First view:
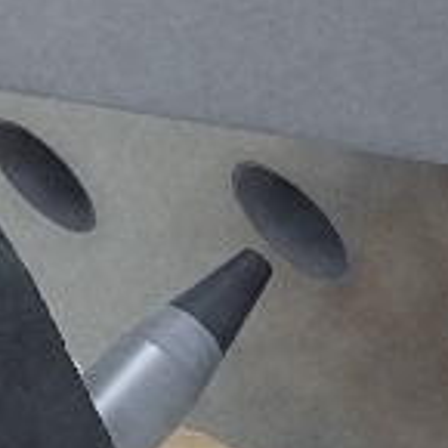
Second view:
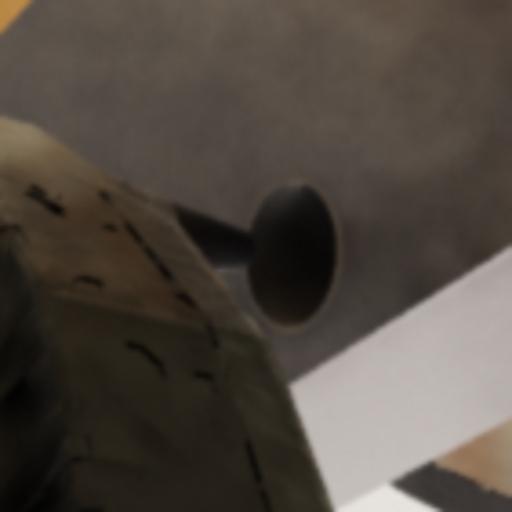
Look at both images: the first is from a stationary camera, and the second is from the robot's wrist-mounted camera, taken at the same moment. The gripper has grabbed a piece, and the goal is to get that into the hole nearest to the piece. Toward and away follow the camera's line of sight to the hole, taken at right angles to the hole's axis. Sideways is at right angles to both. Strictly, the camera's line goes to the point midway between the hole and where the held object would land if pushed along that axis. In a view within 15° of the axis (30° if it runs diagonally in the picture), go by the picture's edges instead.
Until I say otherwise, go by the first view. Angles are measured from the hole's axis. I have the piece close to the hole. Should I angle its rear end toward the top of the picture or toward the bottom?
Top
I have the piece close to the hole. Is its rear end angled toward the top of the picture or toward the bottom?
Bottom
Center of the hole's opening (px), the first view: (292, 223)
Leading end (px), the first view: (258, 262)
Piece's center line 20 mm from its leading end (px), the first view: (122, 409)
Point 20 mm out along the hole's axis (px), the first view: (150, 363)
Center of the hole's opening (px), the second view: (290, 253)
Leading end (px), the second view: (243, 249)
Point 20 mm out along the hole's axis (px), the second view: (118, 236)
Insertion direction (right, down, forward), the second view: [0.82, 0.19, 0.53]
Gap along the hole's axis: 0.005 m
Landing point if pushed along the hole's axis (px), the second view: (286, 254)
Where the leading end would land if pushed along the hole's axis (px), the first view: (295, 224)
